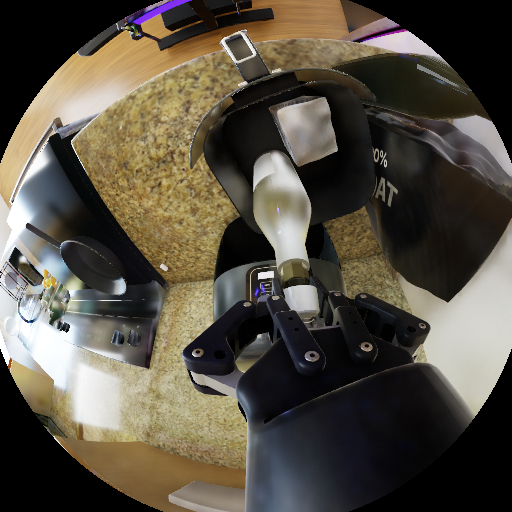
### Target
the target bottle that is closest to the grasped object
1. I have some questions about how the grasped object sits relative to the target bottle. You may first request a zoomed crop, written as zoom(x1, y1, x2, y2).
zoom(250, 240, 350, 340)
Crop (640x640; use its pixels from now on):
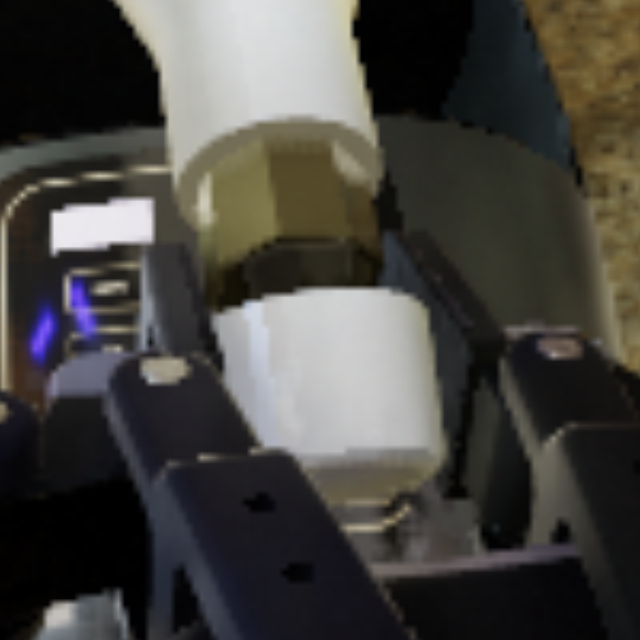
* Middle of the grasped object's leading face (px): (308, 334)
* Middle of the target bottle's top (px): (296, 284)
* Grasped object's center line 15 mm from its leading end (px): (321, 447)
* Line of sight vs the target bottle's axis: 58°
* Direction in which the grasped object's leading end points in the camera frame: [-0.03, -0.86, 0.51]
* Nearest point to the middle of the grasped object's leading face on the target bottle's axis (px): (308, 361)
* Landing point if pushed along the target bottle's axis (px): (295, 255)
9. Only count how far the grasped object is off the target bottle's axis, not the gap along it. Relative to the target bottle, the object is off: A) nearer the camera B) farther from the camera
A
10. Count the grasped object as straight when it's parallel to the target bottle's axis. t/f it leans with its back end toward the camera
false
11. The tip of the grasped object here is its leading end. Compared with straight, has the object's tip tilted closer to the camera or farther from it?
Closer to the camera.
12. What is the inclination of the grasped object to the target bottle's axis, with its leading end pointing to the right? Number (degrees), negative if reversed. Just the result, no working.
2
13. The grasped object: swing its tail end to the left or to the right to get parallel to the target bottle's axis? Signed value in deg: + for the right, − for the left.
2
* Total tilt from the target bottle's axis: 11°
